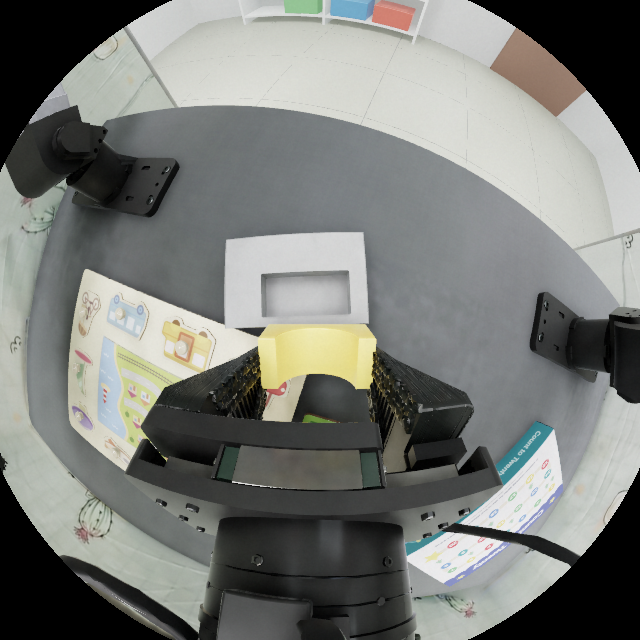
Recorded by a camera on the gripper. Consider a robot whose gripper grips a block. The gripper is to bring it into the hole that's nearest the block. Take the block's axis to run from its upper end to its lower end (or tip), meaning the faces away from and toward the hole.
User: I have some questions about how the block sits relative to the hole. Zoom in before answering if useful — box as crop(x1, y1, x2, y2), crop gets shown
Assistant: crop(210, 190, 470, 450)
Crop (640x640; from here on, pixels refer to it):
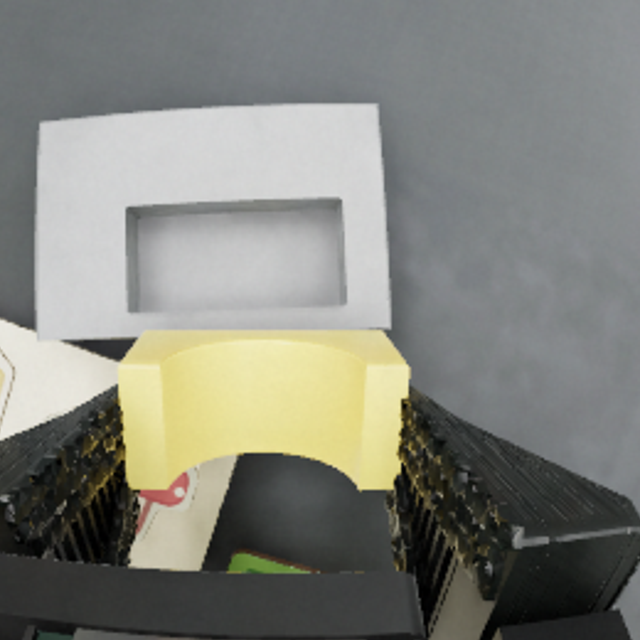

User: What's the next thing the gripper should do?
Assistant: Tilt the block's upper end 15 degrees toward the top of the picture, pivoting on its lower end. Roll it 2 degrees counterclockwise, as seen from its upper end. Move the block 8 mm left and 34 mm toward the top of the picture. Then push it straight in.

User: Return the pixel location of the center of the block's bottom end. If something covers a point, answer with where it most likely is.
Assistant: (263, 385)

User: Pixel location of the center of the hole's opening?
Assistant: (234, 254)

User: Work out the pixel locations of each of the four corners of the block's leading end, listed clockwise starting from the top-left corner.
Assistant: (143, 329), (383, 329), (376, 437), (150, 437)

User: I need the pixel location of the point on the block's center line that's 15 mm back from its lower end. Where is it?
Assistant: (263, 408)

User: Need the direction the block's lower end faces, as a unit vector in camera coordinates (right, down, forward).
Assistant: [-0.01, -0.23, 0.97]

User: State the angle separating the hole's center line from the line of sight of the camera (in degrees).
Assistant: 8 degrees

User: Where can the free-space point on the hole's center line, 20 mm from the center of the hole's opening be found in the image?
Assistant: (229, 243)
